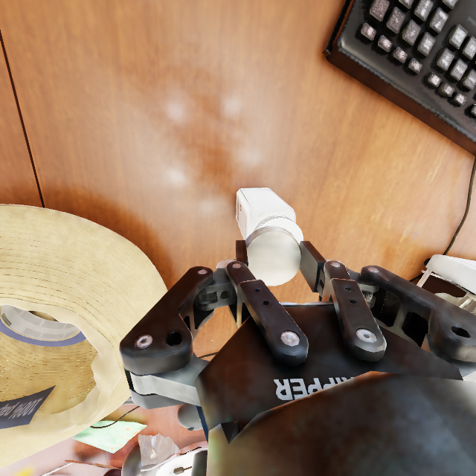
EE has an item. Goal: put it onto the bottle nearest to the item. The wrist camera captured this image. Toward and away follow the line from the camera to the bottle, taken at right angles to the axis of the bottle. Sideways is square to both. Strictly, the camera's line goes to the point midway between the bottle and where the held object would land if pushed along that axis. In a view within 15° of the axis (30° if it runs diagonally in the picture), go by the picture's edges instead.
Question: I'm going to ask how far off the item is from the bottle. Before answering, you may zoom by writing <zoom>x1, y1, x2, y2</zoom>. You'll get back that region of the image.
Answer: <zoom>210, 180, 320, 290</zoom>
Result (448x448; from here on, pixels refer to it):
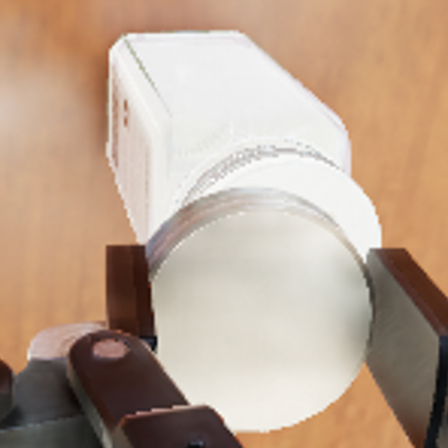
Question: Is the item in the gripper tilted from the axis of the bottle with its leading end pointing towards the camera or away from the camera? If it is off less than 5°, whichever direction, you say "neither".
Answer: away
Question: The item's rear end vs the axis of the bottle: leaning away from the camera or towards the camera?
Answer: towards
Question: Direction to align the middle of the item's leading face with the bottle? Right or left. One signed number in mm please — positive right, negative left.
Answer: 10.1
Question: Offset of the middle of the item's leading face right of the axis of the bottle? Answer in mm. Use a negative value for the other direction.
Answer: -10.1
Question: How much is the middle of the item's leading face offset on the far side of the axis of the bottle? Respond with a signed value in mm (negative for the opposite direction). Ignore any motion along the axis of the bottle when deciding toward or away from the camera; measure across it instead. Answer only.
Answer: 0.3
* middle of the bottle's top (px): (283, 260)
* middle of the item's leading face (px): (245, 301)
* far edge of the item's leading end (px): (302, 393)
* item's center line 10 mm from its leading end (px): (256, 319)
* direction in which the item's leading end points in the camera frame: [-0.04, -0.25, 0.97]
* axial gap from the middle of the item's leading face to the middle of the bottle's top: 5.5 mm
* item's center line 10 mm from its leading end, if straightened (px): (260, 328)
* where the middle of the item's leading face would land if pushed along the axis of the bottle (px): (238, 287)
